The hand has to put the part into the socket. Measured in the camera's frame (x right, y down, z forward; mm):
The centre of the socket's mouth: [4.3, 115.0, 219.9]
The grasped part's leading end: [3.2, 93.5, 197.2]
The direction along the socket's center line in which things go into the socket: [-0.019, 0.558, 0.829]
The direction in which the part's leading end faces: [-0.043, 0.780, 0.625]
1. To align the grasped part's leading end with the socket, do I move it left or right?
Right
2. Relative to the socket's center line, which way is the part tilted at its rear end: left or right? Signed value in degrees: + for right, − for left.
1.4
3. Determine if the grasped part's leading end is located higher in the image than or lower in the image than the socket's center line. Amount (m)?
Higher, 0.0052 m
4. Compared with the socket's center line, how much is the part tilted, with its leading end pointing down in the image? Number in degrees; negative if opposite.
17.3
